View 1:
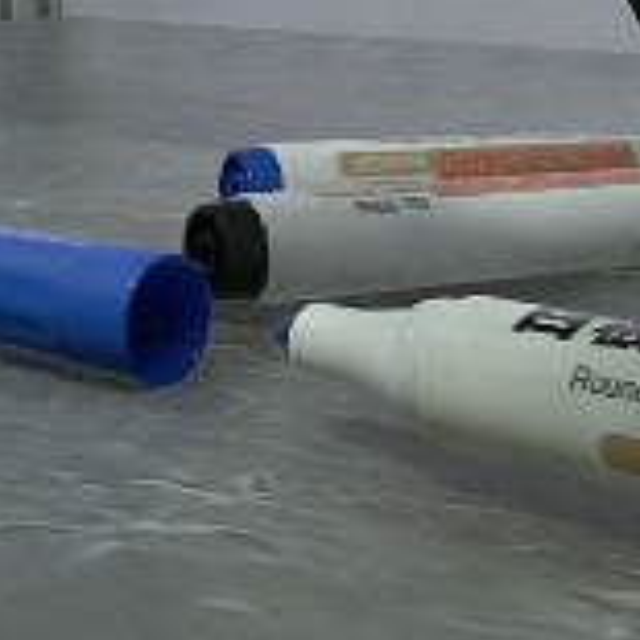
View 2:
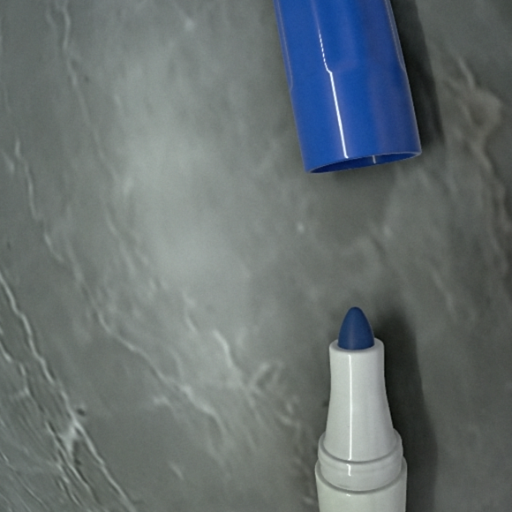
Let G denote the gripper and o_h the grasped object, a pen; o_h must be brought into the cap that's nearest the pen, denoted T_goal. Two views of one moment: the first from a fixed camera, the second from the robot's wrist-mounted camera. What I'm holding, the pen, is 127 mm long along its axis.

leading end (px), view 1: (277, 330)
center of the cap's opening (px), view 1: (168, 321)
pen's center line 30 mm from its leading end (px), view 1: (522, 385)
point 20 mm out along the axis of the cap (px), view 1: (323, 351)
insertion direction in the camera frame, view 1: [-0.80, -0.24, 0.54]
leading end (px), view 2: (354, 306)
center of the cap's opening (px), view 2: (363, 162)
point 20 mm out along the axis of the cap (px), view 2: (389, 317)
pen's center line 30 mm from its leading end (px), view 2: (362, 496)
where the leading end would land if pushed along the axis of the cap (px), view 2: (328, 167)
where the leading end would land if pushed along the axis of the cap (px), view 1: (142, 305)
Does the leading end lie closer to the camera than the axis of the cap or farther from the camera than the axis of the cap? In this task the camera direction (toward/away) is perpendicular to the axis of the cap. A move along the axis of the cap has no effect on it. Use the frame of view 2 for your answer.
closer
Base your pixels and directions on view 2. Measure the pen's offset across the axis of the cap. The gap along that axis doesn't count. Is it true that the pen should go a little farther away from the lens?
Yes
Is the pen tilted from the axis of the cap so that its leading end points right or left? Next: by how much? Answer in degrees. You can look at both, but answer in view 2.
right, 8°
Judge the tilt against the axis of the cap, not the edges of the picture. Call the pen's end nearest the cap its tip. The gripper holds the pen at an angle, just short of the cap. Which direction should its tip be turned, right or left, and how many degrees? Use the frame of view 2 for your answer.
Left, 8 degrees
